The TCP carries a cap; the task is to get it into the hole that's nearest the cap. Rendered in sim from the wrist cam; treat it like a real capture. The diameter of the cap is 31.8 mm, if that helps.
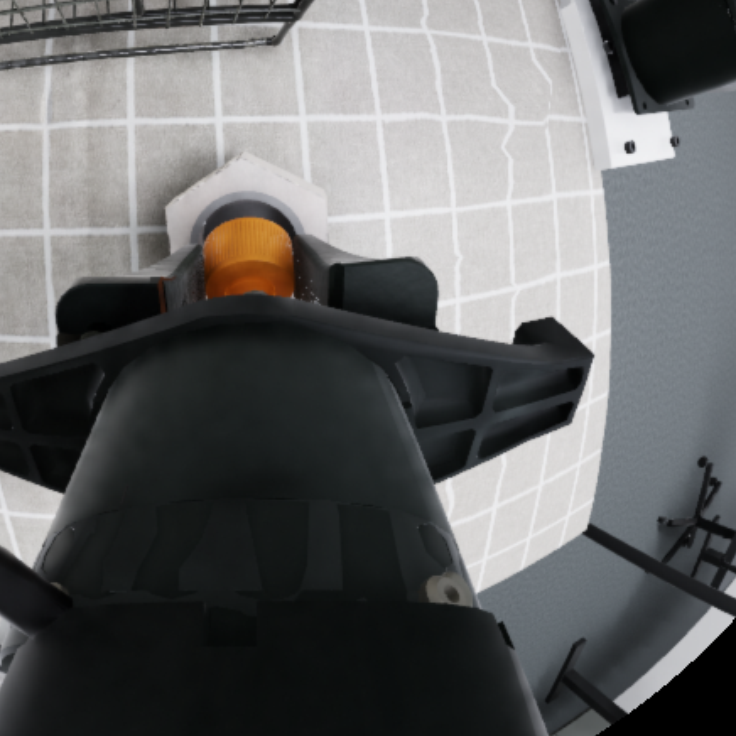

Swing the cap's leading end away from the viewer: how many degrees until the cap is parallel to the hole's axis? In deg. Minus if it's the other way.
21
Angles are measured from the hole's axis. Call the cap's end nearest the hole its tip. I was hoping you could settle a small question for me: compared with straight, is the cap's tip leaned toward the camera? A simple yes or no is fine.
Yes
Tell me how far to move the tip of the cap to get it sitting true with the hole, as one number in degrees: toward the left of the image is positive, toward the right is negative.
-12°
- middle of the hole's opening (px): [248, 248]
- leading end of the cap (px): [247, 250]
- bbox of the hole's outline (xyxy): [198, 199, 298, 294]
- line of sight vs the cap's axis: 43°
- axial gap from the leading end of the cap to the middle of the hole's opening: 7 mm
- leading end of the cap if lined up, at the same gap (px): [246, 255]
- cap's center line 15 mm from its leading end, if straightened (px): [243, 266]
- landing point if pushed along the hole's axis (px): [249, 244]
